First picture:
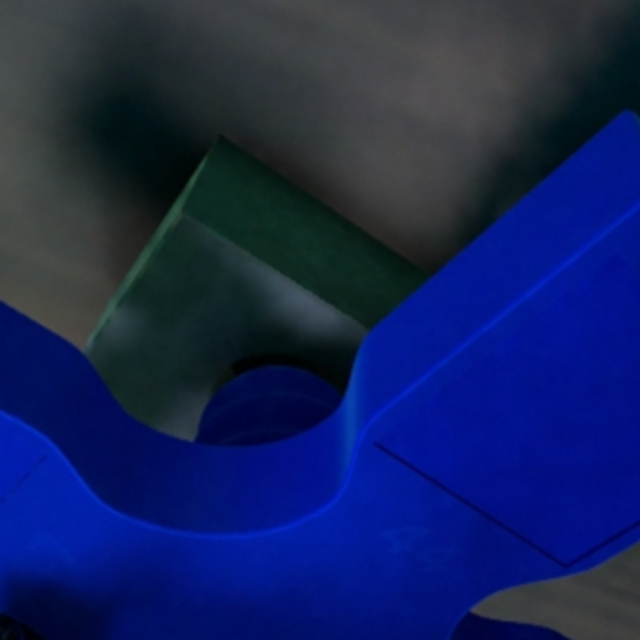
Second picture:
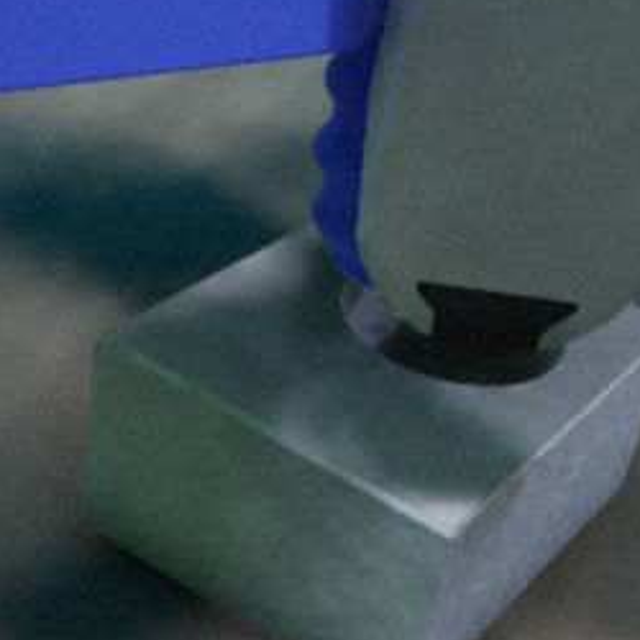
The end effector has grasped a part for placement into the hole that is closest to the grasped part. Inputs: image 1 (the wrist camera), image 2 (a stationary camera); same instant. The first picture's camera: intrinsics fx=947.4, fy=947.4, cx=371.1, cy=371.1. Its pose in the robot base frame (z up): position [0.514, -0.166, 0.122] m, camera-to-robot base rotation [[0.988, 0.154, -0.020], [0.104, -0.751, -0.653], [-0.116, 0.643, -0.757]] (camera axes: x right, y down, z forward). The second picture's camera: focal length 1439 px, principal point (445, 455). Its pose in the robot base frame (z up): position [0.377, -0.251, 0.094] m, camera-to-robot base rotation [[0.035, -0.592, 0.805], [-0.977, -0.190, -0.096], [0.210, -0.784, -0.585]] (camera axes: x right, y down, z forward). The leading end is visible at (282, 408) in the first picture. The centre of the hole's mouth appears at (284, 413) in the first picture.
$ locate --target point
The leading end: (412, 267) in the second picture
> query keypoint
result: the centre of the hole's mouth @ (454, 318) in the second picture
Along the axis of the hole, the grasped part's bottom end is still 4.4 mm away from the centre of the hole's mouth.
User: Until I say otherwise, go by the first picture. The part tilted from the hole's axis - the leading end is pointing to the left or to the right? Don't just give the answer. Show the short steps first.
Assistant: Leading end at (282, 408)
30 mm back along its center line: (265, 582)
If it were straight, that would be at (234, 580)
The difference has a component of 31.0 px to the right
At about 8.6 px/mm, that's 31.0 / 8.6 = 3.6 mm
Its rear end leans asin(3.6 / 30) = 7° that way, so its leading end points to the left
=> Left
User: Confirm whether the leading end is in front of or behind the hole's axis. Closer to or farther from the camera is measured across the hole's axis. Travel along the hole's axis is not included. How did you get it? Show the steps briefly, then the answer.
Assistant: The first picture: leading end at (282, 408), hole at (284, 413)
The second picture: leading end at (412, 267), hole at (454, 318)
Let g be the gap along the axis, d the offset away from the first picture's camera, and s the offset to the right in the first picture
s ≈ -0.5 mm
In the first picture it looks -0.6 mm out along the axis: 0.7 g + 0.71 d = -0.6
In the second picture it looks -5.2 mm across the axis (right is positive): 1.0 d + 0.05 s = -5.2
Solving: g = 4.4 mm, d = -5.2 mm
=> In front
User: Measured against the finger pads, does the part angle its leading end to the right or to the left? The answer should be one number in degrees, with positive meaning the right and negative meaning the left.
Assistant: 0
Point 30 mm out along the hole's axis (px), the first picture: (239, 577)
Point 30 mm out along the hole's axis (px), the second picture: (529, 25)
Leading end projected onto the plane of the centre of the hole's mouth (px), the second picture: (403, 306)
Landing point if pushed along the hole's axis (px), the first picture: (288, 387)
